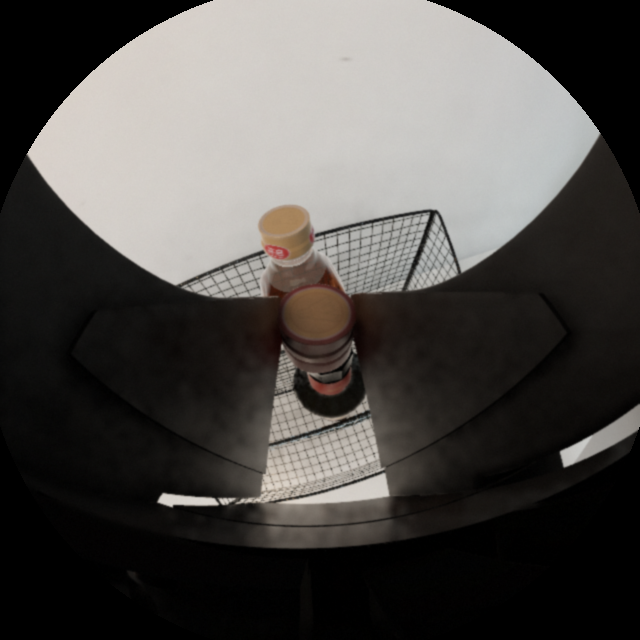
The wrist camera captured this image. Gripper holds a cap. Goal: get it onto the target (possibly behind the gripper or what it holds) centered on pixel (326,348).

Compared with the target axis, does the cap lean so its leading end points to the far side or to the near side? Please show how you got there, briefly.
Leading end at [317, 344]
20 mm back along its center line: [316, 317]
If it were straight, that would be at [313, 326]
The difference has a component of 8.7 px to the far side
At about 2.24 px/mm, that's 8.7 / 2.24 = 3.9 mm
Its tail end leans asin(3.9 / 20) = 11° that way, so its leading end points to the near side
=> near side

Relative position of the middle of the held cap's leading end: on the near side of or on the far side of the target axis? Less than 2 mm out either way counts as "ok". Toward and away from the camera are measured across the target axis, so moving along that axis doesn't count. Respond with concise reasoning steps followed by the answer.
Leading end at [317, 344], target at [326, 348]
Gap along the axis ≈ 5.3 mm
Pushed straight on, it lands at [318, 348]
Its miss has a component of 1.9 px to the far side
Scale that way ≈ 1.9 px/mm
Offset = 1.9 / 1.9 = 1.0 mm
=> ok

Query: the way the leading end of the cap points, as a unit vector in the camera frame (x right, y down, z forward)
[0.02, 0.62, 0.78]

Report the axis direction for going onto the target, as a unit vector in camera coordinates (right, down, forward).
[0.08, 0.44, 0.89]
